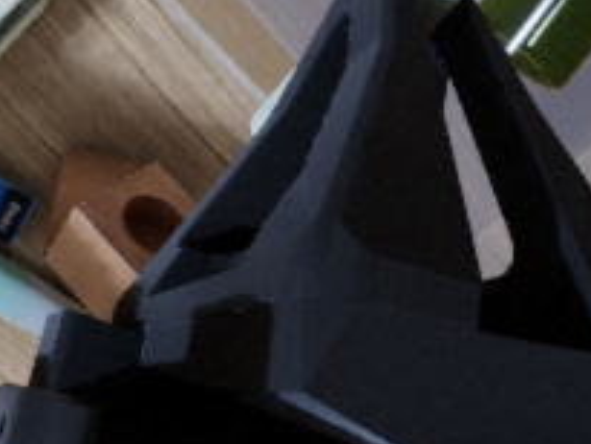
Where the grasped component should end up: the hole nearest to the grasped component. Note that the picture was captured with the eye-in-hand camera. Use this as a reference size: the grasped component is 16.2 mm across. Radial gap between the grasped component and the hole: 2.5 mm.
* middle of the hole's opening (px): (155, 224)
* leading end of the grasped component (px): (280, 138)
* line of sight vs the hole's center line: 44°
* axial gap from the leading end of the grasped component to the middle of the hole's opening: 61 mm
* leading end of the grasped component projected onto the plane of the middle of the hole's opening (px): (167, 274)
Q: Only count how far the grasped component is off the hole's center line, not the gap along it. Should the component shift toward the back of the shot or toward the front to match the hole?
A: Toward the back
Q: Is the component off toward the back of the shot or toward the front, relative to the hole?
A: Toward the front
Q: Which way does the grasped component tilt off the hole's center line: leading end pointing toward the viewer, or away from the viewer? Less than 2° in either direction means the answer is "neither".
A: away
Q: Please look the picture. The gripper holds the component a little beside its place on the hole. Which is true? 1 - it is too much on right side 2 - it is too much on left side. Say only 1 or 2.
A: 1
